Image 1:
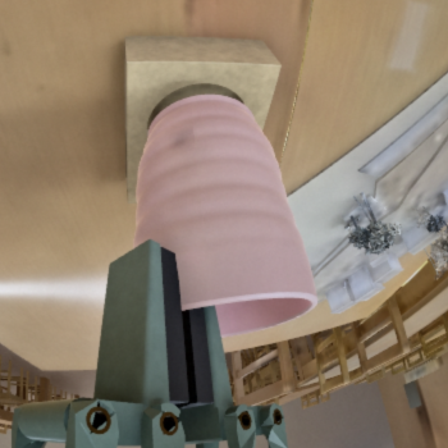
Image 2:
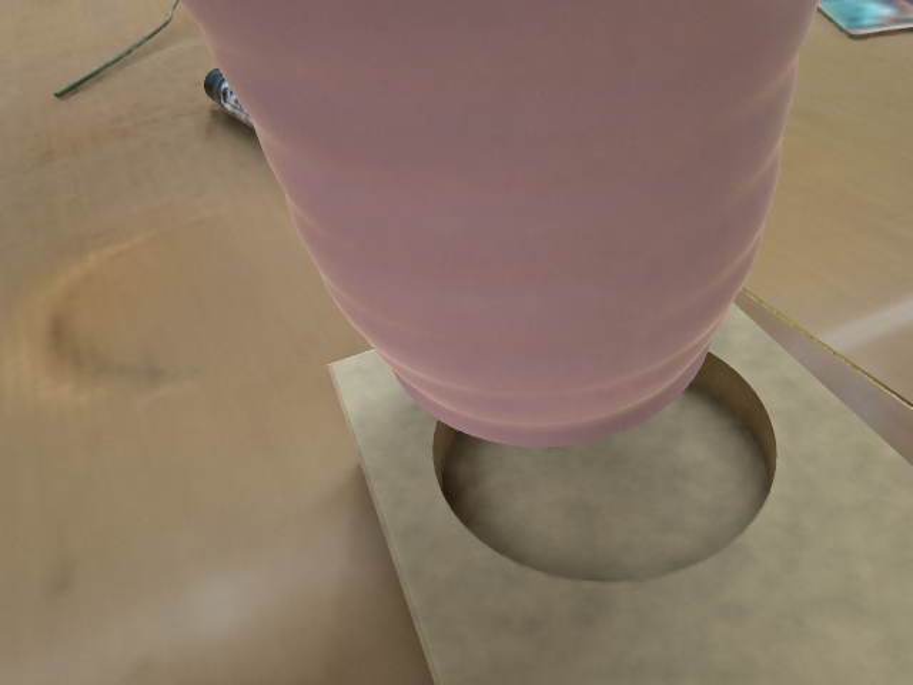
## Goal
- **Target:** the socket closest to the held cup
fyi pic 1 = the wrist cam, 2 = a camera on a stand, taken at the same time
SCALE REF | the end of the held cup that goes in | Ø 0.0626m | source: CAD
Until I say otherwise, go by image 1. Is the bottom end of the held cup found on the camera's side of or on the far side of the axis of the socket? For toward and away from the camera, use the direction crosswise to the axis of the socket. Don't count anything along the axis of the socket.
camera's side
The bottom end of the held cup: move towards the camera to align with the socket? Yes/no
no
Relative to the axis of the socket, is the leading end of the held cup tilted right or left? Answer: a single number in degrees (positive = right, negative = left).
+5
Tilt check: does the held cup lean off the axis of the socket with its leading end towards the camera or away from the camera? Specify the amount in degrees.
7 deg towards
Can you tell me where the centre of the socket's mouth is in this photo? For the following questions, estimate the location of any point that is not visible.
[198, 127]
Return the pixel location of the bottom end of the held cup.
[202, 133]
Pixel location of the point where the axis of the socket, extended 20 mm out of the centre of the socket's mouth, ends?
[204, 149]
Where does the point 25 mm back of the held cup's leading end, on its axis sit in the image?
[208, 169]
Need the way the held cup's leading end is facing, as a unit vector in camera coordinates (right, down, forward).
[-0.05, -0.80, 0.60]
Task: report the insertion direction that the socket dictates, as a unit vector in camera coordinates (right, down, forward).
[-0.09, -0.71, 0.70]
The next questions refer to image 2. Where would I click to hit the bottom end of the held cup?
[543, 315]
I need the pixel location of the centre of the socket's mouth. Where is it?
[597, 432]
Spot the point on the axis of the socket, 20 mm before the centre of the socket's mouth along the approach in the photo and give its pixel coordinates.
[594, 355]
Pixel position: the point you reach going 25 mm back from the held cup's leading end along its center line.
[536, 210]
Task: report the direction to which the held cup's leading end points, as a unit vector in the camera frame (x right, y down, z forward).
[0.13, 0.65, 0.75]
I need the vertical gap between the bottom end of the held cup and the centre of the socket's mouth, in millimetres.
21.1
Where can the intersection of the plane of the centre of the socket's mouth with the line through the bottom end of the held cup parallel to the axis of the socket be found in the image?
[550, 395]
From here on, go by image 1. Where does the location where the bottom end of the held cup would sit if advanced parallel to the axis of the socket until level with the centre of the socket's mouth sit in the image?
[195, 110]
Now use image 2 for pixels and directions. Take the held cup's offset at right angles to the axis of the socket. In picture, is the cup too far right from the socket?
No
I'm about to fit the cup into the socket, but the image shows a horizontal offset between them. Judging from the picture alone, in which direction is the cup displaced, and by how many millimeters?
Left, 8.7 mm.
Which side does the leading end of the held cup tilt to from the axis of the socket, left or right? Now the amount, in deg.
1 deg left
